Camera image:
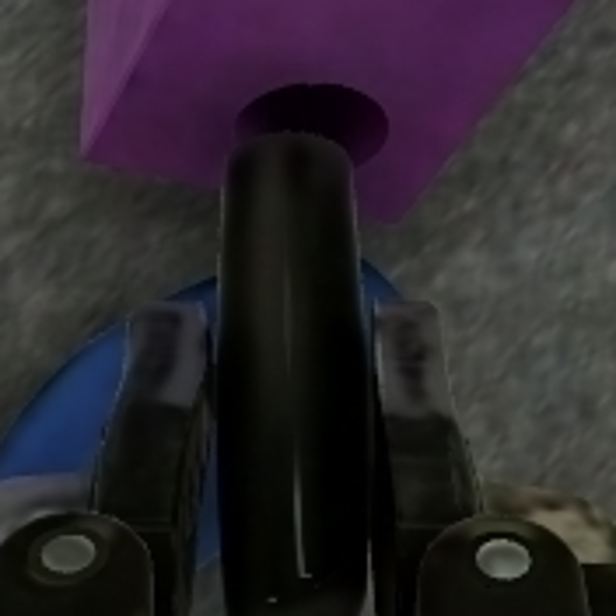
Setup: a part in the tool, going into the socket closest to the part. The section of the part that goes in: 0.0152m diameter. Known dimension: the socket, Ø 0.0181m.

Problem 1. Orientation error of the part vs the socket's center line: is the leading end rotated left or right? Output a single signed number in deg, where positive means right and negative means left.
+2

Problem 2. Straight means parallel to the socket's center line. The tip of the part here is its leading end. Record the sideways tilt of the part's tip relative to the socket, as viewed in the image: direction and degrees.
Right, 2°

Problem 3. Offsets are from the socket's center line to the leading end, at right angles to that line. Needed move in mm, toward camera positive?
-2.4 mm

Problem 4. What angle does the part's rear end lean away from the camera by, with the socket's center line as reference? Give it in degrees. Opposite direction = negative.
+5
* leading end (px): [287, 164]
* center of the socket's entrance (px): [310, 132]
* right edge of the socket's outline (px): [388, 127]
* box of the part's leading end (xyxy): [223, 129, 351, 196]
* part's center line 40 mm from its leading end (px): [292, 520]
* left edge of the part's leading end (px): [223, 166]
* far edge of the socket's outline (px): [312, 179]
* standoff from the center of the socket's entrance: 6.1 mm
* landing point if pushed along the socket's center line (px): [285, 121]
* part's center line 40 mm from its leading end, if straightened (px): [305, 504]
